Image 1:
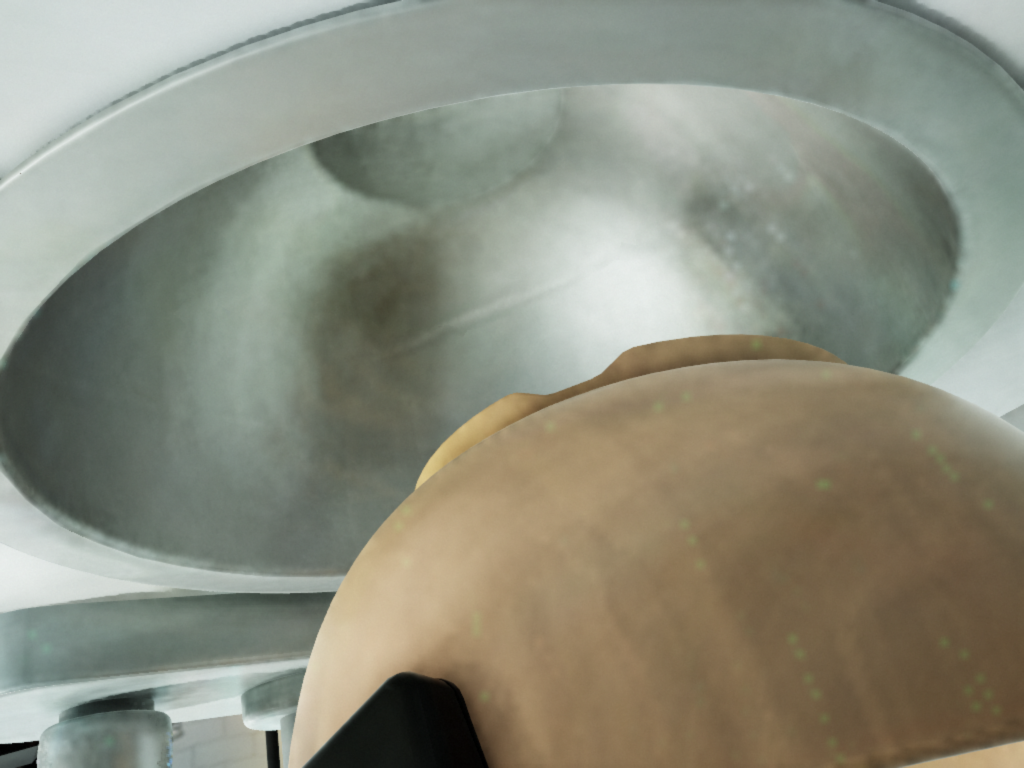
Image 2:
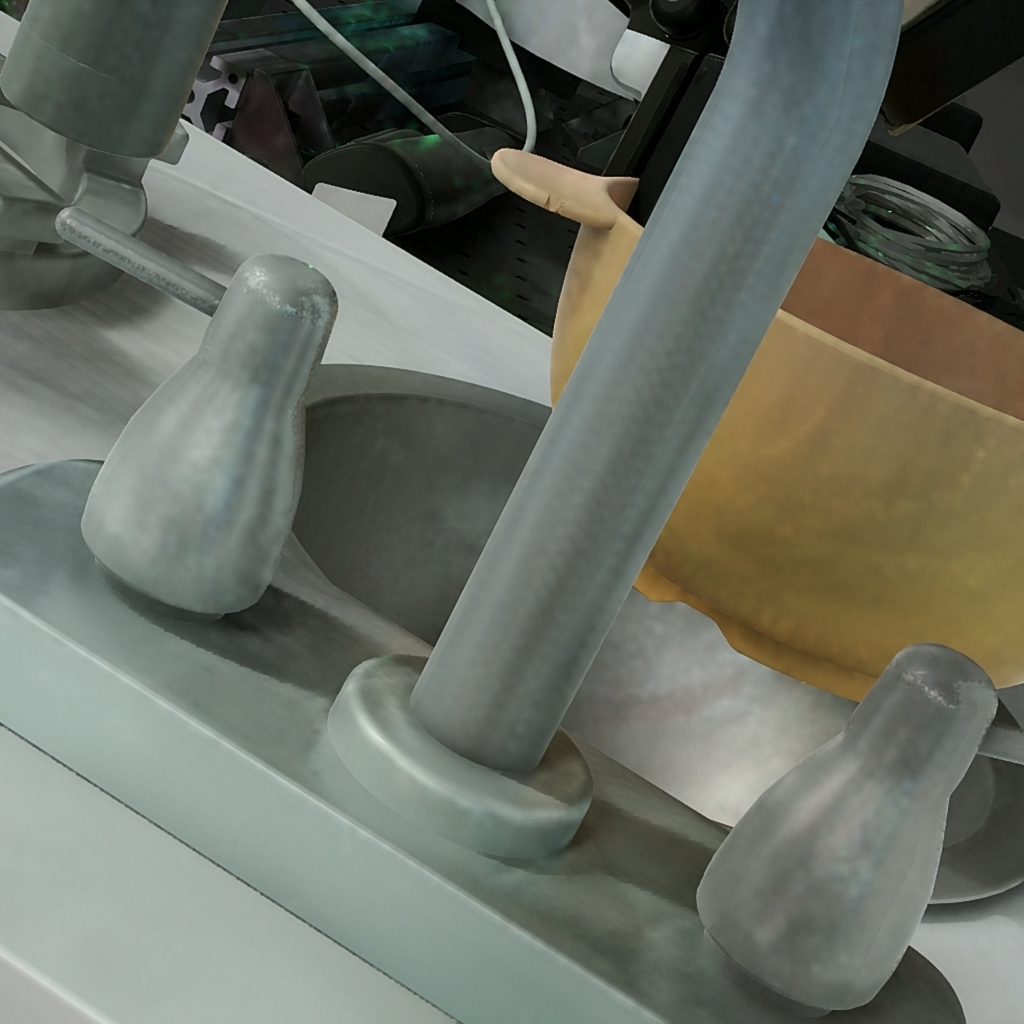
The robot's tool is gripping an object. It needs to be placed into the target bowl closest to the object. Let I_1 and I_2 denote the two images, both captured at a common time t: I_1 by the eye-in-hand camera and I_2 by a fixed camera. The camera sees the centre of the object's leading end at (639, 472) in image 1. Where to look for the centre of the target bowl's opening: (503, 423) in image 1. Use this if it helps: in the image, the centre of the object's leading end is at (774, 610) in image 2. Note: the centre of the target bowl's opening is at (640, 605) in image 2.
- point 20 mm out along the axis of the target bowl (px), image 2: (690, 512)
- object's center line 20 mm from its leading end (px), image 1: (674, 587)
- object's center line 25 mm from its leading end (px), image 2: (834, 486)
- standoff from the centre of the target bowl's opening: 10.6 mm
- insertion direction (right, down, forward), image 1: [-0.20, -0.87, 0.45]
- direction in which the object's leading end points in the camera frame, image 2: [-0.40, 0.88, 0.26]
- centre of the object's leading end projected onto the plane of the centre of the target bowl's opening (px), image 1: (622, 415)
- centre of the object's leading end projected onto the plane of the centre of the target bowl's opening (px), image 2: (746, 658)
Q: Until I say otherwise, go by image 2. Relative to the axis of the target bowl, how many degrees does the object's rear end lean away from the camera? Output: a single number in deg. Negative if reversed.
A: 6
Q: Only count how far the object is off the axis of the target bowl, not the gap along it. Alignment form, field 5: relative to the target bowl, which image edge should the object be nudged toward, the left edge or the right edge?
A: Left edge
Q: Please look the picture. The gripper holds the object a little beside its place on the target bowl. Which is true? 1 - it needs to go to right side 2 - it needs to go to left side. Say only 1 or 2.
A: 2
